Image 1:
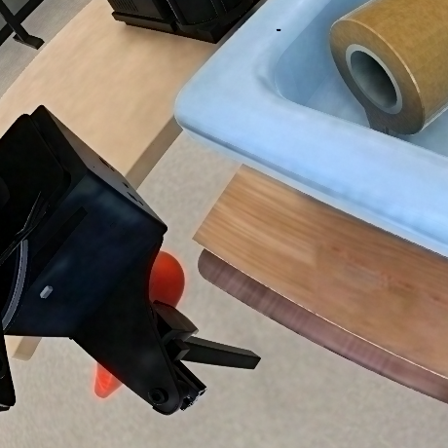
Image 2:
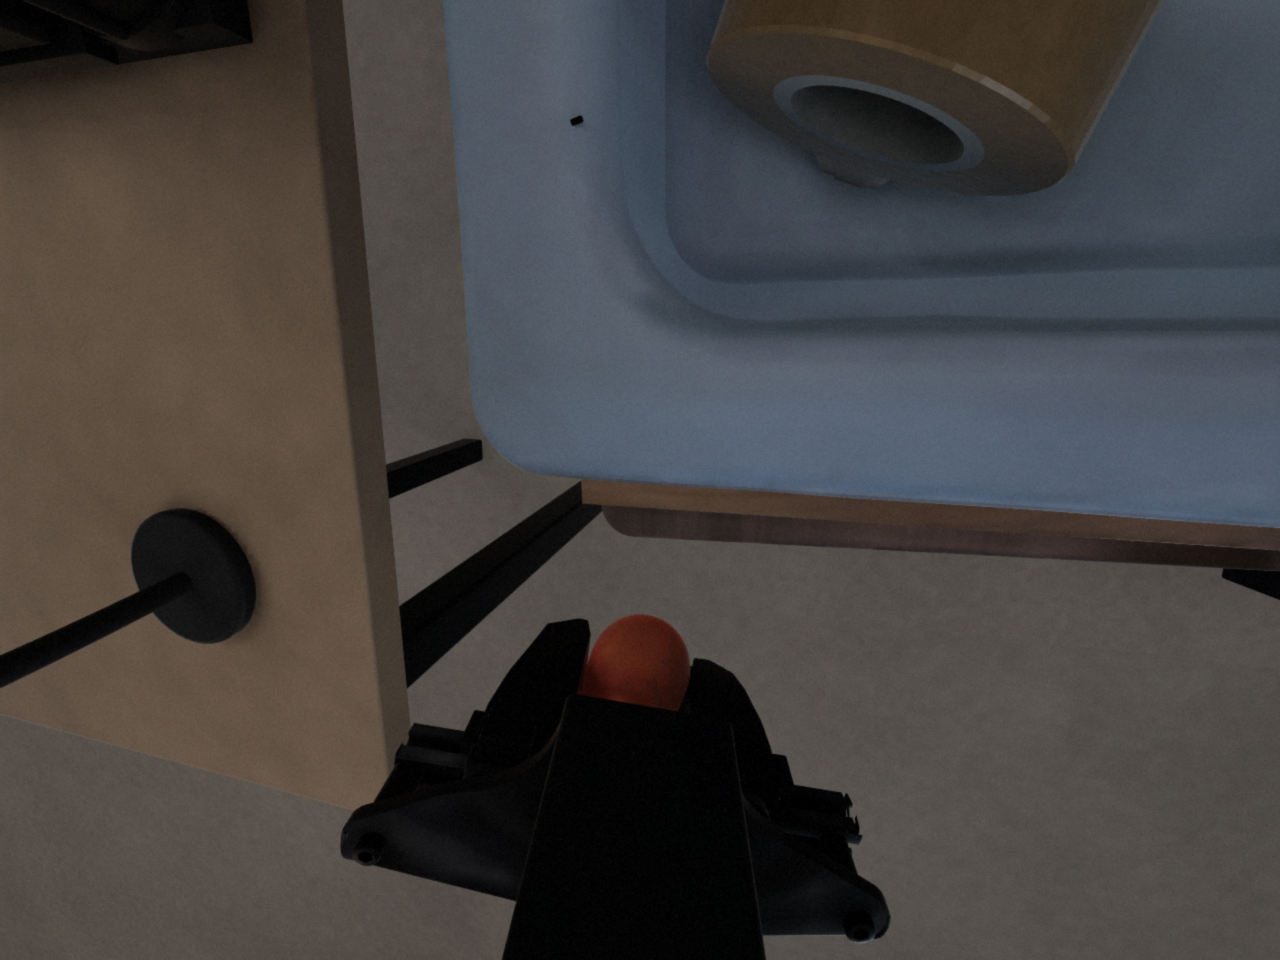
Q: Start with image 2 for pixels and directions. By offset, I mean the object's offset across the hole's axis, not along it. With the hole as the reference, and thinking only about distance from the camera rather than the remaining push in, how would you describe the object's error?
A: Further from the camera than the target
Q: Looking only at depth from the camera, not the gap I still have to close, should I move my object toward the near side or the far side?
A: Toward the near side.
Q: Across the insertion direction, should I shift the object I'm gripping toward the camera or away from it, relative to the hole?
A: I should shift it toward the camera.
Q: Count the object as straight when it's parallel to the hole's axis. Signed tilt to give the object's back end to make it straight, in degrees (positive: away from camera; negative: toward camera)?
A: -27°
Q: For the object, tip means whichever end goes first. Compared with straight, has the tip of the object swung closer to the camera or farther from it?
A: closer
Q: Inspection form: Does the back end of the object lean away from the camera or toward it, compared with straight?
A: The back end leans 27° away from the camera.
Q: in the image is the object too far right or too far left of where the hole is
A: too far left
